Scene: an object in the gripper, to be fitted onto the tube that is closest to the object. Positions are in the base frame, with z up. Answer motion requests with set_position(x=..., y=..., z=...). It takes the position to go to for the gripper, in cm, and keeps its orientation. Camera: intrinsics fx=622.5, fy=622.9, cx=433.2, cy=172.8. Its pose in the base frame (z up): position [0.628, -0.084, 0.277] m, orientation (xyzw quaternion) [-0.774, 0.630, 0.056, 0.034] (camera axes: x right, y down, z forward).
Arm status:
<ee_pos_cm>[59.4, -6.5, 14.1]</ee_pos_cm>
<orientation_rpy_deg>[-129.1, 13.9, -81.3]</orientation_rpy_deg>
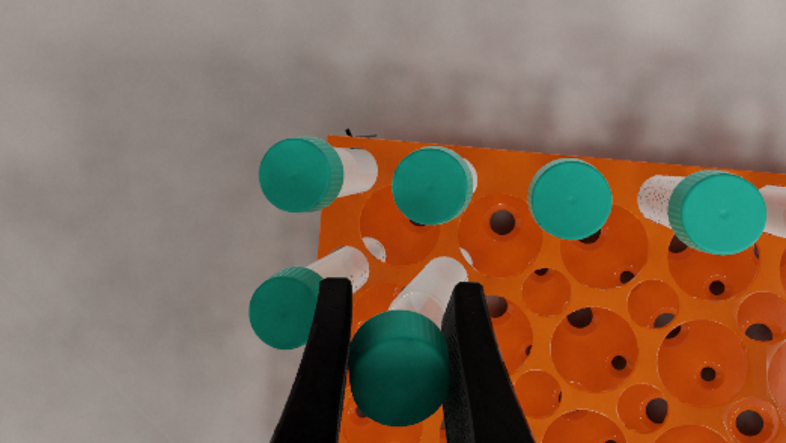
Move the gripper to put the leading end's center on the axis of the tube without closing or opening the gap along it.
set_position(x=59.4, y=-6.5, z=14.1)
